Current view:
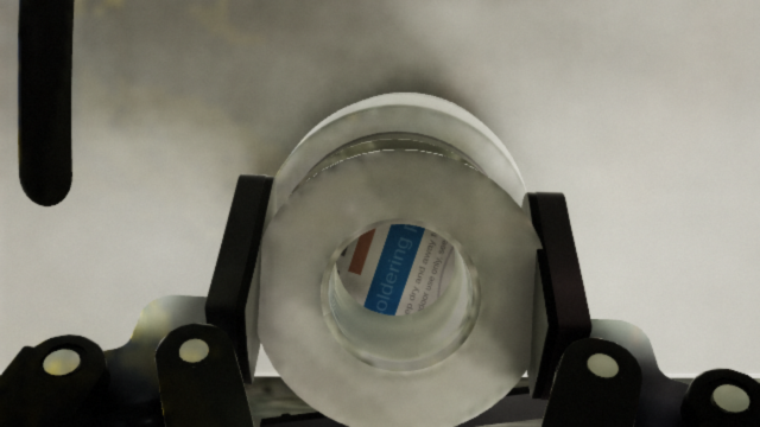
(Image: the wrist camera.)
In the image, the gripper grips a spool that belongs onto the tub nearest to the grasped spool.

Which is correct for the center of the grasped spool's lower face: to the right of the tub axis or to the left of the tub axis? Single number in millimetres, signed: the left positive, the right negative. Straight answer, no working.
0.2
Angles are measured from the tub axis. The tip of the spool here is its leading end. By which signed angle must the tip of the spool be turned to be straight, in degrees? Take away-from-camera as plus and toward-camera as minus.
-8°
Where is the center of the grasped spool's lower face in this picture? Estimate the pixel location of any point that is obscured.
(395,258)
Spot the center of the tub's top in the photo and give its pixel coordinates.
(395,248)
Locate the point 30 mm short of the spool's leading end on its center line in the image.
(397,283)
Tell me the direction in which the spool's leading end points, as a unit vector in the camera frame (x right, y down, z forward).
[0.00, -0.10, 0.99]
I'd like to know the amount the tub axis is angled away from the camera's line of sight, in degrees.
16°
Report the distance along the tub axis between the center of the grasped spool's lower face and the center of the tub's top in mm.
7.7 mm
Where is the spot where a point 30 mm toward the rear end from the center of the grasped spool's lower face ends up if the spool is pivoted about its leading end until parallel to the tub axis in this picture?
(397,305)
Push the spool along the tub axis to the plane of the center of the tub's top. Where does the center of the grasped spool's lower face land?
(394,248)
